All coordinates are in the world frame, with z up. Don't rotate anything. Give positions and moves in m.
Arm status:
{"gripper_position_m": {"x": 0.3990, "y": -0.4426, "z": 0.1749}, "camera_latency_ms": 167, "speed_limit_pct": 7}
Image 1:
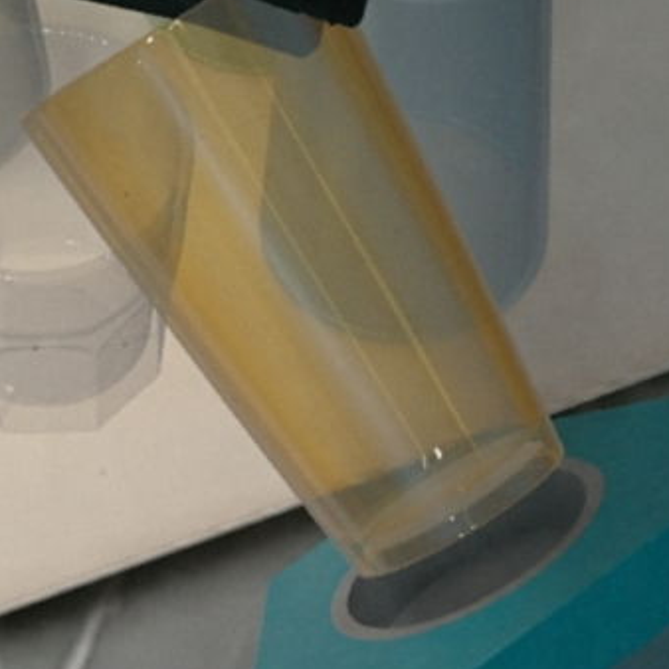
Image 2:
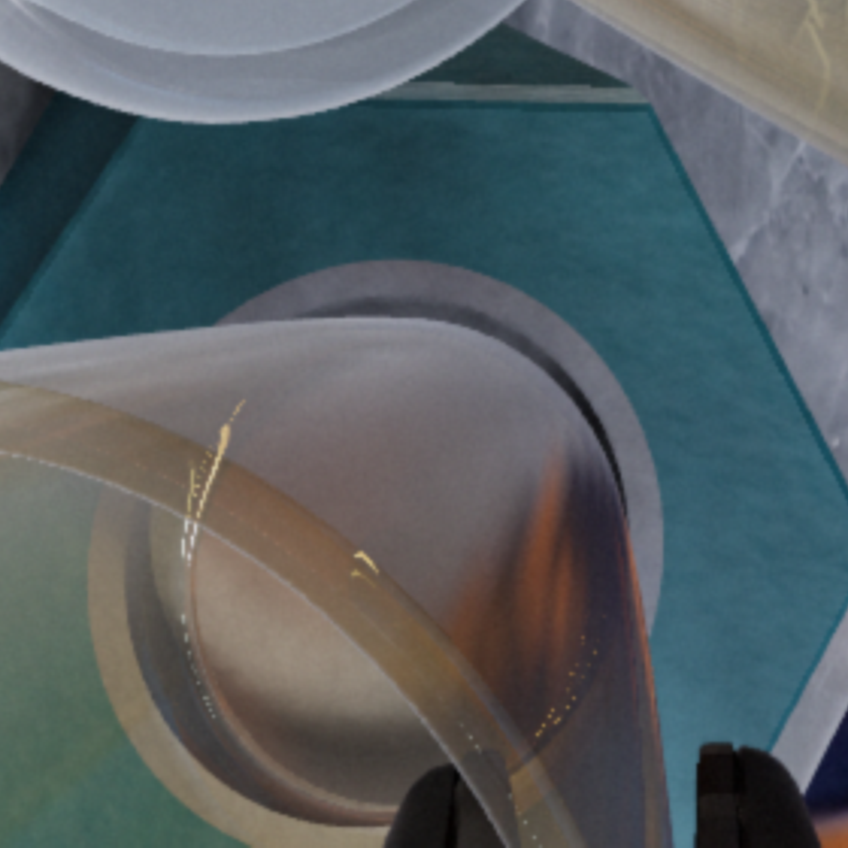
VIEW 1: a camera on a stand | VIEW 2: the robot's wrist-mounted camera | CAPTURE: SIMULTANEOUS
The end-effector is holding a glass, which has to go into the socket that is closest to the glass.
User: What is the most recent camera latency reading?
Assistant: 167 ms
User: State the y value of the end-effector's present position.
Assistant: -0.4426 m
